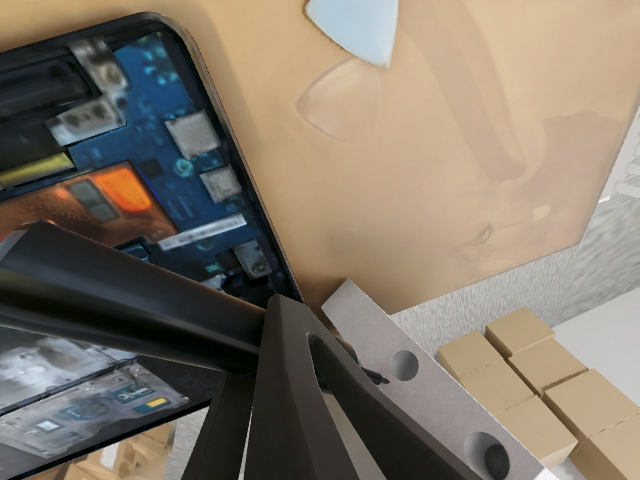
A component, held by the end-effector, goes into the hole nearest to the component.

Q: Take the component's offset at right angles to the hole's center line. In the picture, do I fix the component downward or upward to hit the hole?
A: Fix it upward in the picture.
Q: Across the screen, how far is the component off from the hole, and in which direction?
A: 7.3 mm to the left
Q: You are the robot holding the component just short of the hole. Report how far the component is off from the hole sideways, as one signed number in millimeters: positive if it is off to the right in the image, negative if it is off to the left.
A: -7.3 mm
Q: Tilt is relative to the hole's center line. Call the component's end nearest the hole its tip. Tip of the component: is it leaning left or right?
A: Right.
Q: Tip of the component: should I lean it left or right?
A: Left.
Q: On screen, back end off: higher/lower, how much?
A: Lower, 5°
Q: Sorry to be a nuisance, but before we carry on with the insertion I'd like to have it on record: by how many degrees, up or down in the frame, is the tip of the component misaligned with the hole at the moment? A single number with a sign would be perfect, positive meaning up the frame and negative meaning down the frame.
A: +5°
